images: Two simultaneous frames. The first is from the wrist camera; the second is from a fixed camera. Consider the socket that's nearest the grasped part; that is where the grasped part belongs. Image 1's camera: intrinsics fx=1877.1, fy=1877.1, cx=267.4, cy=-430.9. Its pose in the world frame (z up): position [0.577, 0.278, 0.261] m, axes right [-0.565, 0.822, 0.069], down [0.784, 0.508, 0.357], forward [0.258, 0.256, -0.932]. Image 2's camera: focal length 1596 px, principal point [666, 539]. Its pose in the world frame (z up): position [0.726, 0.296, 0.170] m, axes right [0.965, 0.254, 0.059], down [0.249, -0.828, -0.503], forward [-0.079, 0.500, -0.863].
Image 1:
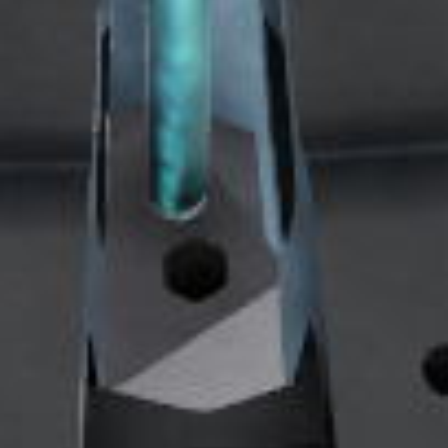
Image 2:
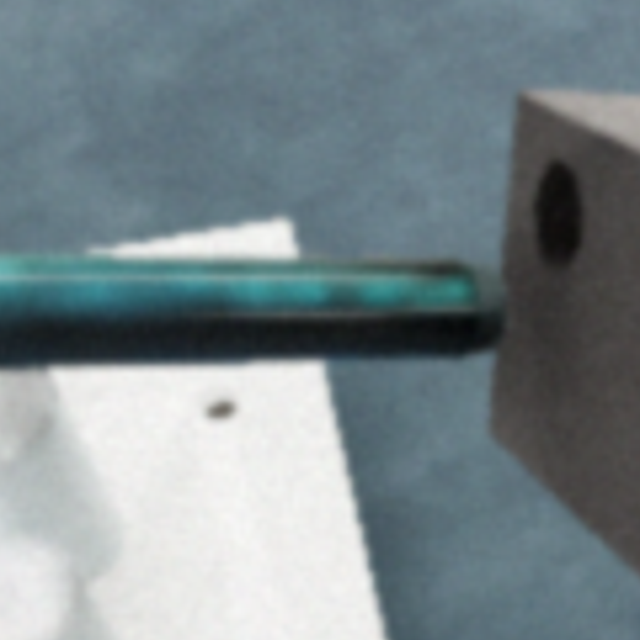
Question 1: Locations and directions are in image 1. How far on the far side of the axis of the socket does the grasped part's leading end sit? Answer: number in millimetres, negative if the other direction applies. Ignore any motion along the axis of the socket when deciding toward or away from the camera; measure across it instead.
7.4

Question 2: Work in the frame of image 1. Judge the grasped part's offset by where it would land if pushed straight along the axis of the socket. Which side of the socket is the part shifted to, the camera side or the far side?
The far side, 7.4 mm.

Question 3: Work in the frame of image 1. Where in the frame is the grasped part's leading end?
[178, 199]

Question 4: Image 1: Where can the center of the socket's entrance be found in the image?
[195, 269]

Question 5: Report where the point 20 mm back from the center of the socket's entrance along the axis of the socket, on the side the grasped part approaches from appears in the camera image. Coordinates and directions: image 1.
[196, 172]

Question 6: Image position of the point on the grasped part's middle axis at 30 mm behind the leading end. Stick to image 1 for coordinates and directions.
[177, 49]

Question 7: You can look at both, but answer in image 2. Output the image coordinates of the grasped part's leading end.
[496, 308]

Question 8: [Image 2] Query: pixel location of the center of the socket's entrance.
[558, 217]

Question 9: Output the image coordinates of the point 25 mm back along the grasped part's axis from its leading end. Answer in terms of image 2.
[142, 311]

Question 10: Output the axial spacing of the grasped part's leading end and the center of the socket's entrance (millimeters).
3.1 mm

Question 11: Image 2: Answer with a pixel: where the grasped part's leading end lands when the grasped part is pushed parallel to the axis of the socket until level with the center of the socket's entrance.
[535, 307]

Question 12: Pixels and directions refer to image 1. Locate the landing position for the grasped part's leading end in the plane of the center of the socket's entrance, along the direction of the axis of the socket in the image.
[178, 213]
